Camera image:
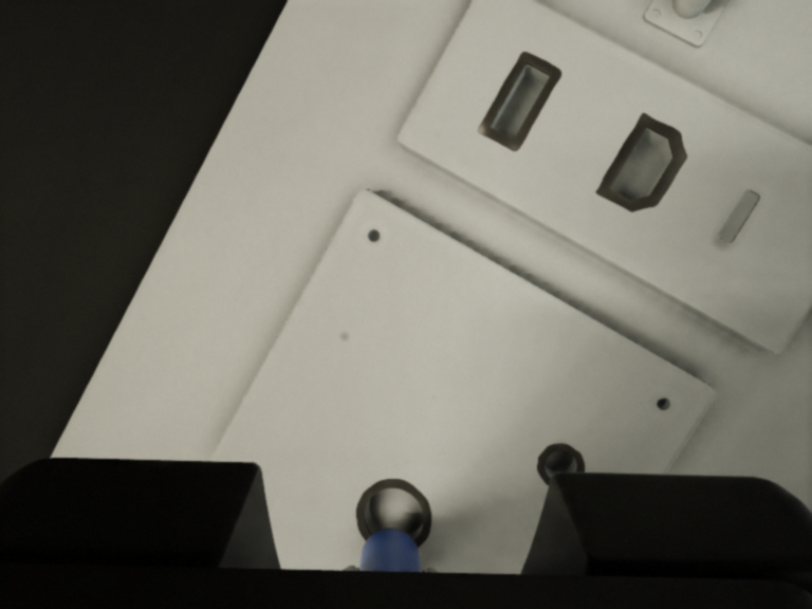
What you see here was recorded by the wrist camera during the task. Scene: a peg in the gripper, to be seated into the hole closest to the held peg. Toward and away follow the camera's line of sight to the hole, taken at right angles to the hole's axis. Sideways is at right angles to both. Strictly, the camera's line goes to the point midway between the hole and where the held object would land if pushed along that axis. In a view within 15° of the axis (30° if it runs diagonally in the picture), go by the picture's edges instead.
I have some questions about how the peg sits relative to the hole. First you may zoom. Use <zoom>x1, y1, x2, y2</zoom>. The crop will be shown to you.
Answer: <zoom>280, 389, 500, 609</zoom>
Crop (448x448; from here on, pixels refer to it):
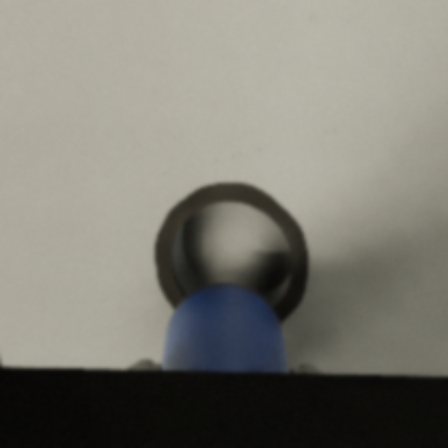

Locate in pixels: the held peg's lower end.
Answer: (224, 341)

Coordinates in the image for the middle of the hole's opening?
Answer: (231, 262)

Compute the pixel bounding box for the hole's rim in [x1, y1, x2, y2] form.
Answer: [171, 202, 292, 322]

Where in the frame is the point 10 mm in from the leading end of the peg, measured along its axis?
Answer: (224, 367)

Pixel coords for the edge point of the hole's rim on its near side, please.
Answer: (252, 206)

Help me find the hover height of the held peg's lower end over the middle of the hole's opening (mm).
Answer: 5.2 mm

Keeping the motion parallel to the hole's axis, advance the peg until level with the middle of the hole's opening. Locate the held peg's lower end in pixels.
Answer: (230, 325)

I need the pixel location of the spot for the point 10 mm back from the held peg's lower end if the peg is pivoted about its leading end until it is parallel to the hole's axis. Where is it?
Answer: (211, 376)

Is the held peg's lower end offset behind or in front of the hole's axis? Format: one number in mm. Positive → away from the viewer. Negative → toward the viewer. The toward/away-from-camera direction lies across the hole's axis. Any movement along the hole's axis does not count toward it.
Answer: 8.5

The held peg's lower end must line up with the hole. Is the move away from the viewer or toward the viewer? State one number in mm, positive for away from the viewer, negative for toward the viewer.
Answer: -8.5

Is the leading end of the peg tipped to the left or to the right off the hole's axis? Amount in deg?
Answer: Left, 6 degrees

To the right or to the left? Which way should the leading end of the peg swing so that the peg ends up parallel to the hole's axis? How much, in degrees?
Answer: Right, 6 degrees

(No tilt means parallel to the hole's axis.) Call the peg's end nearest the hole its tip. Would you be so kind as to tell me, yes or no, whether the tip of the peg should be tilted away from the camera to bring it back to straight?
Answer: No

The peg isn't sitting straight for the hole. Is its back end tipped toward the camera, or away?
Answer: Toward
